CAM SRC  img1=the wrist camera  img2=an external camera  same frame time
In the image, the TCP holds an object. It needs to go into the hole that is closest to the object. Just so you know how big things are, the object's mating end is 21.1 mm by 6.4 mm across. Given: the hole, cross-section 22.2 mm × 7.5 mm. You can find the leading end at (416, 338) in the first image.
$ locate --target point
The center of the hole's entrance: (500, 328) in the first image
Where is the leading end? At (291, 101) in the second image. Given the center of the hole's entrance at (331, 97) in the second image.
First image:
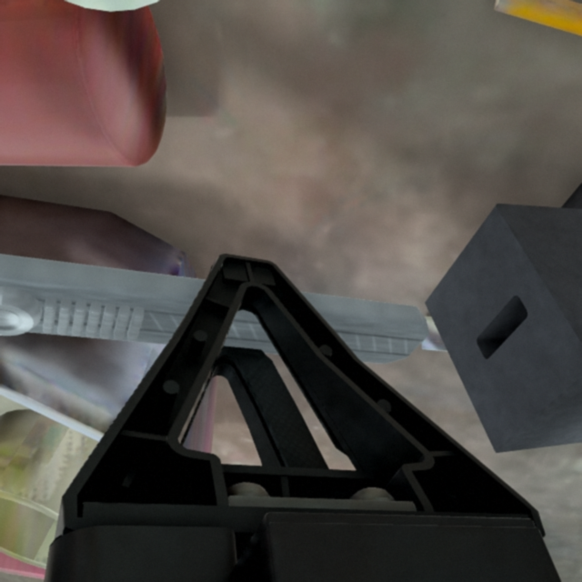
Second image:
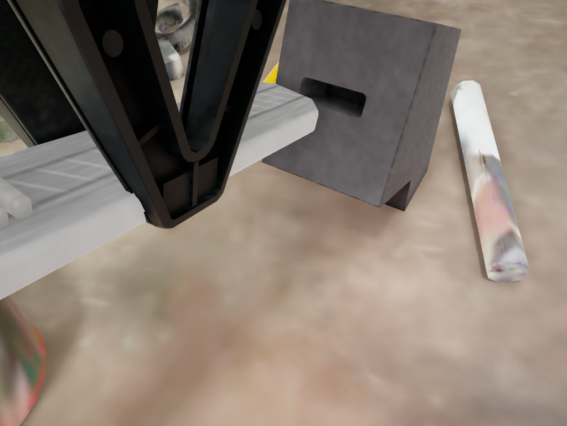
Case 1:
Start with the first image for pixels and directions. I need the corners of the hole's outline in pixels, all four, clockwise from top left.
(516, 292), (529, 314), (485, 361), (475, 340)
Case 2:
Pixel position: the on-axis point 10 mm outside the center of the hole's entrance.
(472, 328)
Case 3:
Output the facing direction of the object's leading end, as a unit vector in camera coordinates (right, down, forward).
[0.93, 0.12, 0.34]
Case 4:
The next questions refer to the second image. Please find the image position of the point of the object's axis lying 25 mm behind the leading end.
(230, 126)
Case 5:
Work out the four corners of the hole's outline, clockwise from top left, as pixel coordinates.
(302, 76), (367, 94), (360, 119), (297, 99)
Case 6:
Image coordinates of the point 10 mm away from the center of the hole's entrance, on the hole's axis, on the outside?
(317, 100)
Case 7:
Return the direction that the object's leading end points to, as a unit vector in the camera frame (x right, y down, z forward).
[0.54, -0.40, 0.74]
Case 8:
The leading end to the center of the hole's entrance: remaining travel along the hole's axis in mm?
28 mm
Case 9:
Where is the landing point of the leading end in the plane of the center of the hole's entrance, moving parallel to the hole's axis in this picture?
(335, 93)
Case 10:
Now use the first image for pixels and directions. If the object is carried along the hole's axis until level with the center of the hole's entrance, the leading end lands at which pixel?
(500, 335)
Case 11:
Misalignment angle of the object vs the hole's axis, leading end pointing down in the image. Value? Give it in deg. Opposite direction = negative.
7
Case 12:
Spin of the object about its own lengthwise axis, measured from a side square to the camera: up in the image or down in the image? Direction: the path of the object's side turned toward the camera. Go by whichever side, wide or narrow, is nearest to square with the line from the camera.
up
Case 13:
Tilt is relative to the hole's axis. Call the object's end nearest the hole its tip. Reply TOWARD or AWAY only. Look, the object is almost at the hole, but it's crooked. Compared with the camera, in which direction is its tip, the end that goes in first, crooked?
TOWARD
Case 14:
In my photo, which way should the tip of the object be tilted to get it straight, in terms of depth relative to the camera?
Away from the camera
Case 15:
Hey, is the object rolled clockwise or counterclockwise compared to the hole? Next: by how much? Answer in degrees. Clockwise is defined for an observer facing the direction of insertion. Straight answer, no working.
5° clockwise
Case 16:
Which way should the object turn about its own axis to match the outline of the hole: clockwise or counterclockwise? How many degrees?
5° counterclockwise
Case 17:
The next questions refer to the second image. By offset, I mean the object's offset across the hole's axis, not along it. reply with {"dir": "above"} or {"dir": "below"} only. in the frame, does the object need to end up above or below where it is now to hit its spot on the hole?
{"dir": "below"}
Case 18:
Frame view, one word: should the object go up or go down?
down
